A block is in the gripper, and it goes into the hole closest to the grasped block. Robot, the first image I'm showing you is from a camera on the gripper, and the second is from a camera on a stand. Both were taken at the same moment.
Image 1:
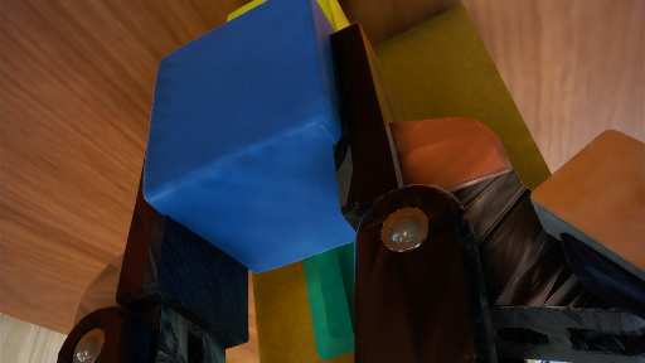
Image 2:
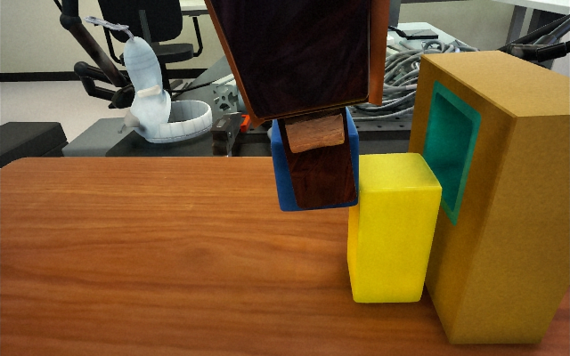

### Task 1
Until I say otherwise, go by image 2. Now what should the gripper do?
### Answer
Tilt the block's back end 3° up in the image, pivoting on its leading end. Roll it 2° counterclockwise, as seen from its back end. Then slide it straight in.
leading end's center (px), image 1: (317, 183)
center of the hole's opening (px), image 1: (381, 248)
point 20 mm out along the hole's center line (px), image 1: (349, 215)
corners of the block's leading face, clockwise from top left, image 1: (250, 150), (375, 96), (406, 227), (254, 279)
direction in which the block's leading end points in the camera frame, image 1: [0.45, 0.49, 0.74]
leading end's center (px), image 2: (353, 153)
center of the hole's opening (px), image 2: (444, 149)
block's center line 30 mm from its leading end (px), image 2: (276, 160)
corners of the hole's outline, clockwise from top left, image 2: (436, 90), (474, 122), (453, 213), (423, 168)
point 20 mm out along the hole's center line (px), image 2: (391, 151)
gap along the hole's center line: 35.1 mm
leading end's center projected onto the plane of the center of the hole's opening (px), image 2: (444, 149)
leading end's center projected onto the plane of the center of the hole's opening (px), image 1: (380, 249)
